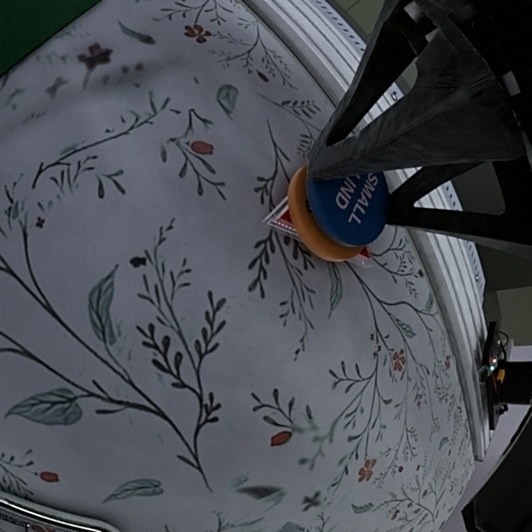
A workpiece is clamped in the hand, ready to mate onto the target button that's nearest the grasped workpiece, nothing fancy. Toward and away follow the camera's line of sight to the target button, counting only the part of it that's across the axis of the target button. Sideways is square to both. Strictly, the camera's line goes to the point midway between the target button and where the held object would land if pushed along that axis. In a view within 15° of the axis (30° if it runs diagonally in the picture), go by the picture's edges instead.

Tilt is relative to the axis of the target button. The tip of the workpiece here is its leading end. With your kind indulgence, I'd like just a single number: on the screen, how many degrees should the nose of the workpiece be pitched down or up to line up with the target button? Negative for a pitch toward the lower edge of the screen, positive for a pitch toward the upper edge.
-9°

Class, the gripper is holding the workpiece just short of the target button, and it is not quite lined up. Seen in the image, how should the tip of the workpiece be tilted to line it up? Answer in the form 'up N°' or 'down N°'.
down 9°

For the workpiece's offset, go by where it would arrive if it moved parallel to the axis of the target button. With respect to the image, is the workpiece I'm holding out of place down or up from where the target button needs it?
up

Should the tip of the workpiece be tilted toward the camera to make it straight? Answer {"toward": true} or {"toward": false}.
{"toward": true}

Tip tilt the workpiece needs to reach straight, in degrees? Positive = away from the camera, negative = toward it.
-7°

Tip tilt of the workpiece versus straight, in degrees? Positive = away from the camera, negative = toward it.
+7°

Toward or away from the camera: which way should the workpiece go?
Toward the camera

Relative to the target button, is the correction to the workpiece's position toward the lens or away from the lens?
Toward the lens
